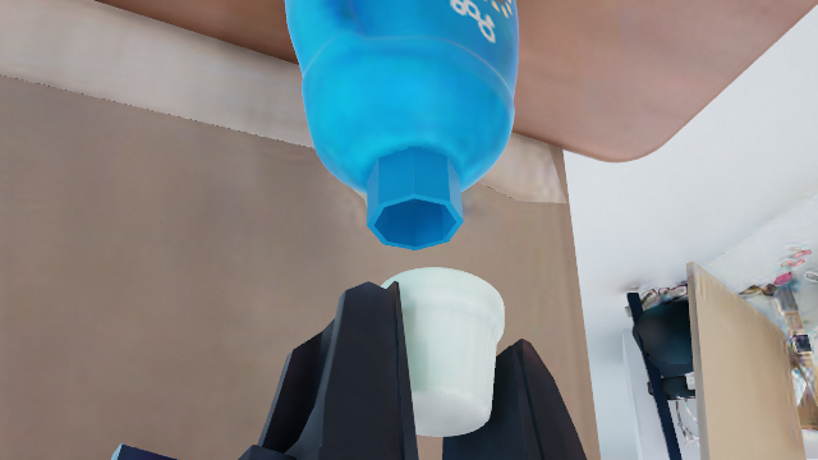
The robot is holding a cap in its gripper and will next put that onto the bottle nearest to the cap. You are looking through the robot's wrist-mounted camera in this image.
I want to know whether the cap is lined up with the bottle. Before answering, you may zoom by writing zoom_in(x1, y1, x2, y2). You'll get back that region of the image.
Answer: zoom_in(190, 50, 600, 460)
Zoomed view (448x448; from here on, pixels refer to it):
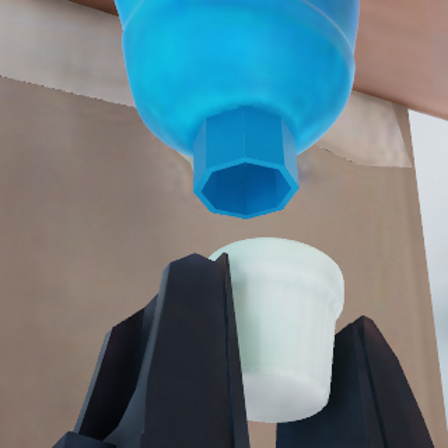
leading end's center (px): (272, 276)
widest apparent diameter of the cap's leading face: 141 px
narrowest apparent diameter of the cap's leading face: 78 px
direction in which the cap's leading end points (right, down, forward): [0.08, -0.77, 0.63]
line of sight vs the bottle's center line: 54°
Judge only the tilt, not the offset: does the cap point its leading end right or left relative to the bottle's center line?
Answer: right
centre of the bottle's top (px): (246, 190)
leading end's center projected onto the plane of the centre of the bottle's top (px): (267, 195)
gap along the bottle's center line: 18.3 mm
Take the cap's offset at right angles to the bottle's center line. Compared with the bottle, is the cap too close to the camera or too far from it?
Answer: Too far
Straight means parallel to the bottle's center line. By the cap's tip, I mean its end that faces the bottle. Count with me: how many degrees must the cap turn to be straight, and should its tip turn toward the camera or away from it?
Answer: 5 degrees, toward the camera.
